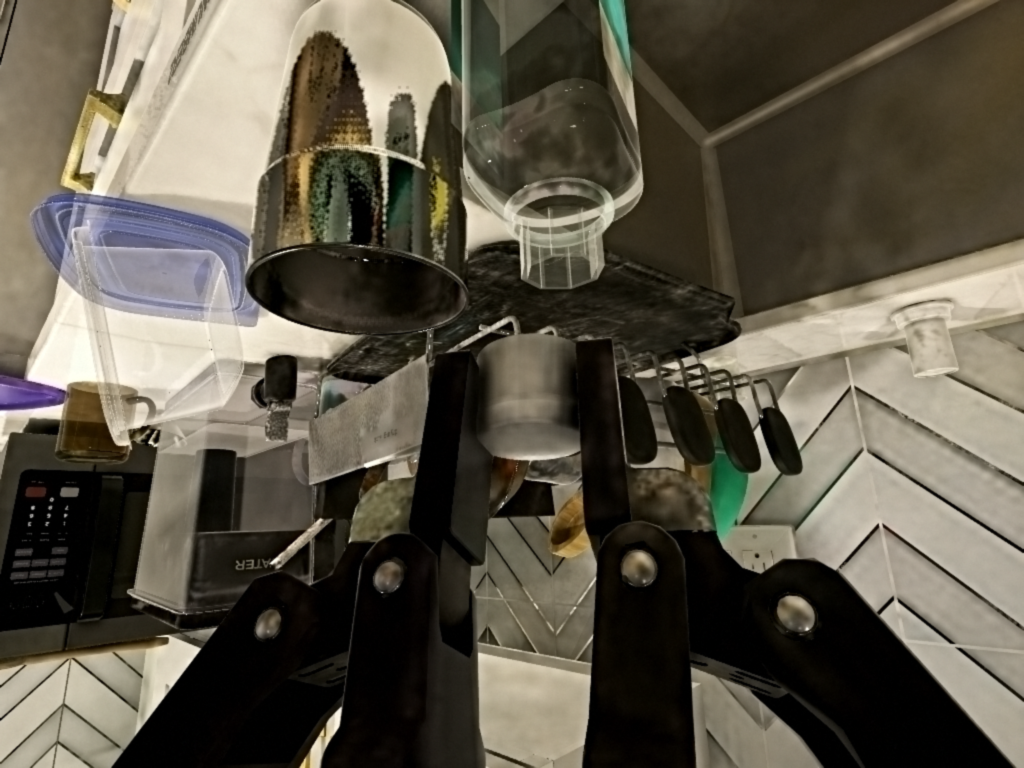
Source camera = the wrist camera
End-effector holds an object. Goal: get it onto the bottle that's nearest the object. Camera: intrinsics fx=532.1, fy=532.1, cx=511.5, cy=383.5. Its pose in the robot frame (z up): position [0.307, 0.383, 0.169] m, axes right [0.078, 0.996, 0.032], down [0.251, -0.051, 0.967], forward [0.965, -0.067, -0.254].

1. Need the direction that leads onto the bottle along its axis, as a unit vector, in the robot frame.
[0.00, 0.00, -1.00]
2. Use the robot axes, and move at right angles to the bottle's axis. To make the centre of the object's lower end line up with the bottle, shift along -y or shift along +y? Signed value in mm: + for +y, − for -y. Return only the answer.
7.6
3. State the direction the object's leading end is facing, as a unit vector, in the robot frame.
[0.19, 0.01, -0.98]
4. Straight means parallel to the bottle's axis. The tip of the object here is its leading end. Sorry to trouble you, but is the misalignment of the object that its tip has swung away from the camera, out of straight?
Yes
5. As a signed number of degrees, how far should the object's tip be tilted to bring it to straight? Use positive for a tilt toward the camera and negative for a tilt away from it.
+11°
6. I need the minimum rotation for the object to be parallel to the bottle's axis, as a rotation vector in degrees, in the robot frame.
[-1, 11, 0]
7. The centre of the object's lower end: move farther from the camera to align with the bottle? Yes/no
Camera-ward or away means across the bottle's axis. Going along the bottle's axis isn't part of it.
no
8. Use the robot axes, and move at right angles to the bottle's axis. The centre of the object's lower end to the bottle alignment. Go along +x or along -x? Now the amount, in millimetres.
4.1 mm -x
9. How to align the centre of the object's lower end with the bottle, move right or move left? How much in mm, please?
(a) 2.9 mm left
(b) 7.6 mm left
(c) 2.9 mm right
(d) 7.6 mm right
d
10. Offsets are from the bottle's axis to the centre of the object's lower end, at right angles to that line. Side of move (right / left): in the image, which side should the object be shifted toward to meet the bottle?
Right
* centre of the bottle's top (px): (562, 272)
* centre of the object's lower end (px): (530, 360)
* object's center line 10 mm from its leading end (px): (531, 403)
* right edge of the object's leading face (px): (585, 358)
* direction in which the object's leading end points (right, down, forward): [0.00, -0.90, 0.43]
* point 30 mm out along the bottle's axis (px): (570, 409)
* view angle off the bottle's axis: 64 deg
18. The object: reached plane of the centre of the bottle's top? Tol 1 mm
no
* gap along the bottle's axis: 18.0 mm
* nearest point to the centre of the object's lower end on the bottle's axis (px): (566, 352)
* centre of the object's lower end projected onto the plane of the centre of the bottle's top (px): (527, 283)
